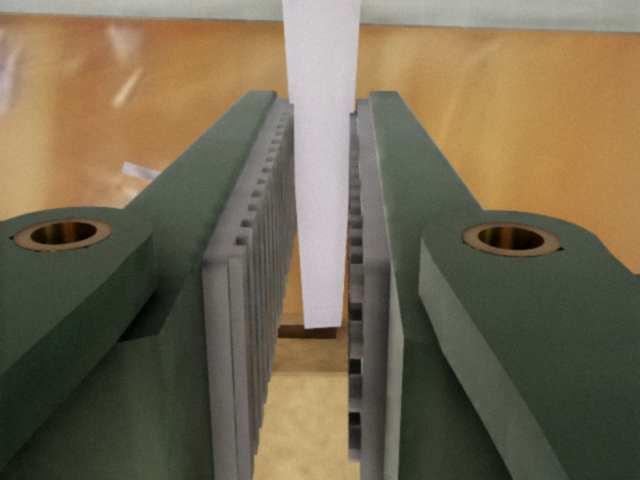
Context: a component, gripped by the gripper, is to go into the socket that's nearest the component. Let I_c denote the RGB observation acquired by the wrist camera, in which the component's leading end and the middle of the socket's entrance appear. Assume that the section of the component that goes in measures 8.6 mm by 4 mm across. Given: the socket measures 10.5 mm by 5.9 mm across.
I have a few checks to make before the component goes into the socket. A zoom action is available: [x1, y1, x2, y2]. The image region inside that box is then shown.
[180, 180, 390, 390]
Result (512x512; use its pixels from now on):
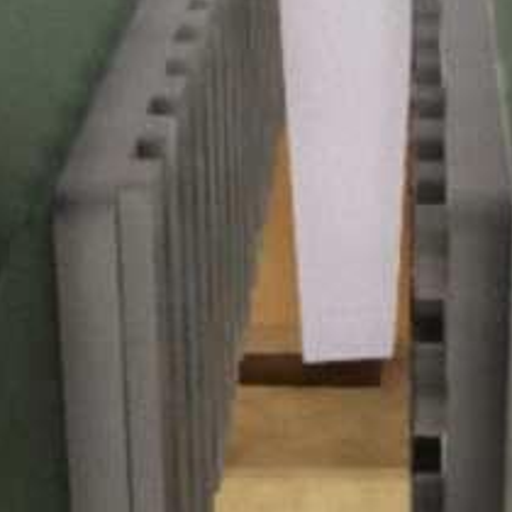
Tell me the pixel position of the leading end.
(349, 351)
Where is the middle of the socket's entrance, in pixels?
(307, 370)
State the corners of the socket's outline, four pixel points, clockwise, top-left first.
(236, 353), (382, 353), (380, 387), (228, 387)
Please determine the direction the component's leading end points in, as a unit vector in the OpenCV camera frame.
[0.01, 0.94, 0.35]
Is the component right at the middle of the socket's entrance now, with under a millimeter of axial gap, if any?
Yes
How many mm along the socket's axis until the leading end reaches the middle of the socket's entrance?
0.5 mm
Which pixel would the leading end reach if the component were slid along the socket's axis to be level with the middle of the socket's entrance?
(349, 357)
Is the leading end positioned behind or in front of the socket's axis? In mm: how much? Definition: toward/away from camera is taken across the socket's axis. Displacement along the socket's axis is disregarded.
Behind, 2.1 mm
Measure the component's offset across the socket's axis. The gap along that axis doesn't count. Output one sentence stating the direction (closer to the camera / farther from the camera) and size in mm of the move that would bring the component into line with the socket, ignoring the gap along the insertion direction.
Move it 2.1 mm closer to the camera.
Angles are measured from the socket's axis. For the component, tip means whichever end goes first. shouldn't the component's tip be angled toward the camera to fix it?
yes
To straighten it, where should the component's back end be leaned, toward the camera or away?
It should be leaned away from the camera.
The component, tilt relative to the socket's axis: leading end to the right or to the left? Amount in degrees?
0 degrees
